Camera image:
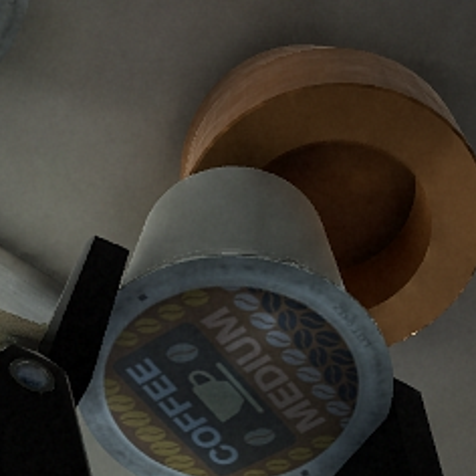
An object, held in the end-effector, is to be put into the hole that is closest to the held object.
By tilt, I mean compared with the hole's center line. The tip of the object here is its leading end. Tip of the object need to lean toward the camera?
No

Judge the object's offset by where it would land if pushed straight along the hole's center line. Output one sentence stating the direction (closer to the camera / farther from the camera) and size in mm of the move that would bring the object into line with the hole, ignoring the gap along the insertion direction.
Move it 3.8 mm farther from the camera.

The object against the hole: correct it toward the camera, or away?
away

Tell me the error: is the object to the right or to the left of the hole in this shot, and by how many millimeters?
To the left, 19.7 millimeters
